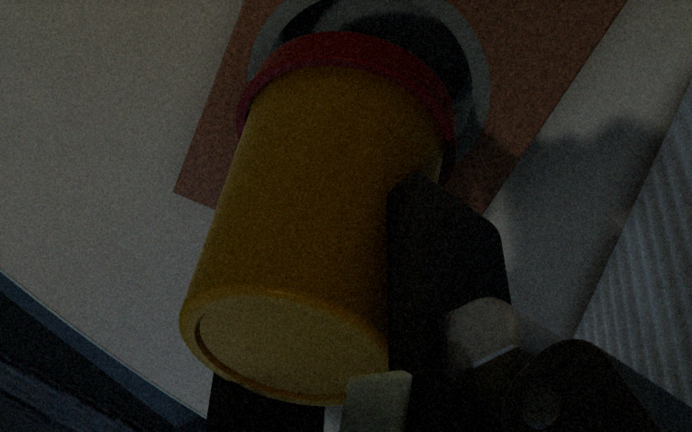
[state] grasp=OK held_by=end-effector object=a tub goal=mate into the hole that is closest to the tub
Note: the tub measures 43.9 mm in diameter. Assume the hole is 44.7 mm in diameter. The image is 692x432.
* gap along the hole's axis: 10.4 mm
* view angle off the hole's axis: 26°
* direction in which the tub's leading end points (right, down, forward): [0.19, -0.76, 0.62]
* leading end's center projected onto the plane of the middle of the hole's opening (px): (358, 90)
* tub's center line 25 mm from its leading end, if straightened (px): (337, 176)
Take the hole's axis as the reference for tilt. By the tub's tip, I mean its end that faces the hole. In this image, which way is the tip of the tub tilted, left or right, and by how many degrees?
Right, 2 degrees
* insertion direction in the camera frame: [0.11, -0.56, 0.82]
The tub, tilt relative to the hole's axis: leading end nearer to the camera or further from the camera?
nearer
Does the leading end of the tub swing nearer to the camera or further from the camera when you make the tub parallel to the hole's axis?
further
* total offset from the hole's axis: 2.0 mm
